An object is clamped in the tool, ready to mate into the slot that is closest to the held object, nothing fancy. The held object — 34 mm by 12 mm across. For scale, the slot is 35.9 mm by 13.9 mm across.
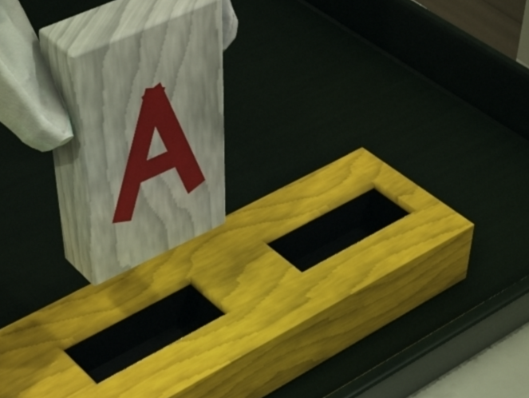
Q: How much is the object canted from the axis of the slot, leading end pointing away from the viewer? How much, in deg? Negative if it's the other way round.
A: 0
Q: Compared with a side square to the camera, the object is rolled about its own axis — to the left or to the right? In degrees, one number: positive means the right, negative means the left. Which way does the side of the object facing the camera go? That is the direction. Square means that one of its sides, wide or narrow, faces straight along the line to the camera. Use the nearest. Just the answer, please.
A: 32
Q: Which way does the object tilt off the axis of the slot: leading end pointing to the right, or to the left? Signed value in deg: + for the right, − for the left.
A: 1
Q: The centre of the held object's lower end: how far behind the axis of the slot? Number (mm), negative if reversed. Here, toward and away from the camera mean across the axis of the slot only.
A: 2.7
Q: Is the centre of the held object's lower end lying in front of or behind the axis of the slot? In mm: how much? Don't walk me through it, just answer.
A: Behind, 2.7 mm
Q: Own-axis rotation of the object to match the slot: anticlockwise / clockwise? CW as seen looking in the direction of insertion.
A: Anticlockwise
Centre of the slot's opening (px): [145, 328]
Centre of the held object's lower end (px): [146, 241]
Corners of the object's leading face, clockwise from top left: [63, 258], [194, 197], [227, 224], [94, 289]
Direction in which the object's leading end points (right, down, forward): [0.02, 0.74, 0.67]
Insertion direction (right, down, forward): [0.00, 0.74, 0.67]
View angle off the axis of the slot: 46°
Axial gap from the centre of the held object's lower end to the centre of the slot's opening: 22.9 mm
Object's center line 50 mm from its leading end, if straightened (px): [137, 39]
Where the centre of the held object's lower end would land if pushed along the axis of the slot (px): [150, 319]
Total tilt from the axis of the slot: 1°
